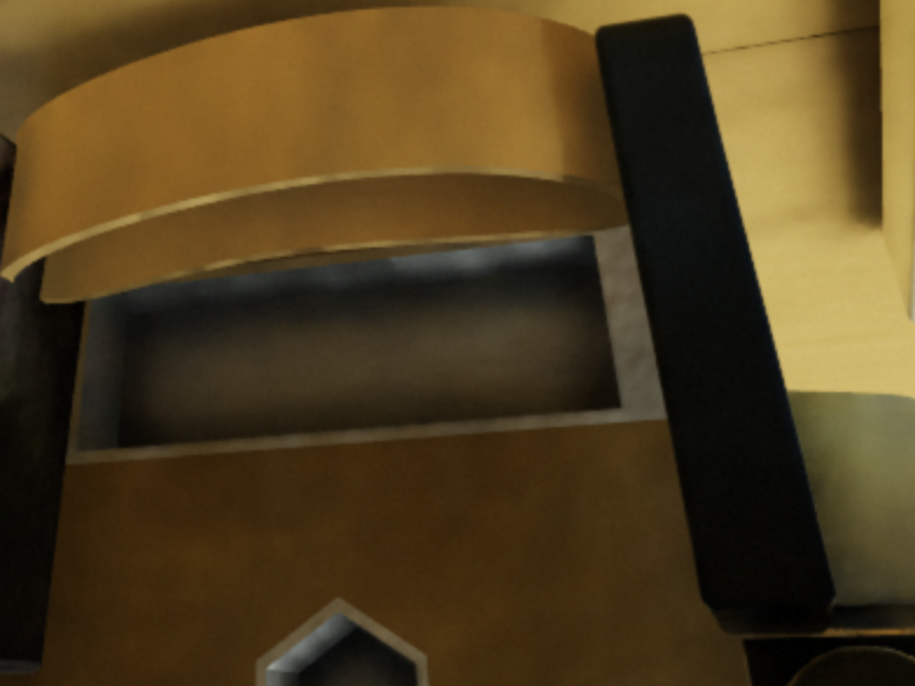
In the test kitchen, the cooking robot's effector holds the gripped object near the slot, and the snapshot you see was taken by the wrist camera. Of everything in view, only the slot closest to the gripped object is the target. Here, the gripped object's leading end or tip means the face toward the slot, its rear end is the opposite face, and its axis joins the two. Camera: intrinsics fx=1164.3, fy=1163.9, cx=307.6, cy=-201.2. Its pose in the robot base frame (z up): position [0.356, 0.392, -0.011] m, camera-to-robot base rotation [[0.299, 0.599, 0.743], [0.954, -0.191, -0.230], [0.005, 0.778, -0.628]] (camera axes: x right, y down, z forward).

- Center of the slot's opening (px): (332, 344)
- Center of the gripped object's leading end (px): (321, 194)
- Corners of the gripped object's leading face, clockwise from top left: (55, 168), (612, 76), (644, 224), (40, 307)
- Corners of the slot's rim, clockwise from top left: (92, 291), (593, 234), (622, 408), (76, 452)
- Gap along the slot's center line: 33 mm
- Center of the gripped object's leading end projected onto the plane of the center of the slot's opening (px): (410, 300)

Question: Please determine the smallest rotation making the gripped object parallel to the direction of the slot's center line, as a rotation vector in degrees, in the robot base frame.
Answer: [0, 0, 0]

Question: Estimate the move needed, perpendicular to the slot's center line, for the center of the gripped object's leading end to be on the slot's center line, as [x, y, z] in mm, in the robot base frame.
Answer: [0.0, -9.0, 3.8]

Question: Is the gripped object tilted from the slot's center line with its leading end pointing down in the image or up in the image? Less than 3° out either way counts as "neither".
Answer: neither

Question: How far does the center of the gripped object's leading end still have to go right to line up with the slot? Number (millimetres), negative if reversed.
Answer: -9

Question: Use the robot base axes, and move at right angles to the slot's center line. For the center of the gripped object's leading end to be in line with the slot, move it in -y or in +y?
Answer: -y

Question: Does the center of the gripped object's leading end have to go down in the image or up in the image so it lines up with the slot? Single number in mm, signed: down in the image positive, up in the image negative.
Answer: 4

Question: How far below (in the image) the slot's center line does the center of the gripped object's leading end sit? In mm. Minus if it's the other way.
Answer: -4

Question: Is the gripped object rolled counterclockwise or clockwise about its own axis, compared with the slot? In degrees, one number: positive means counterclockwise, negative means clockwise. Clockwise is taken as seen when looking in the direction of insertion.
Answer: 1.2
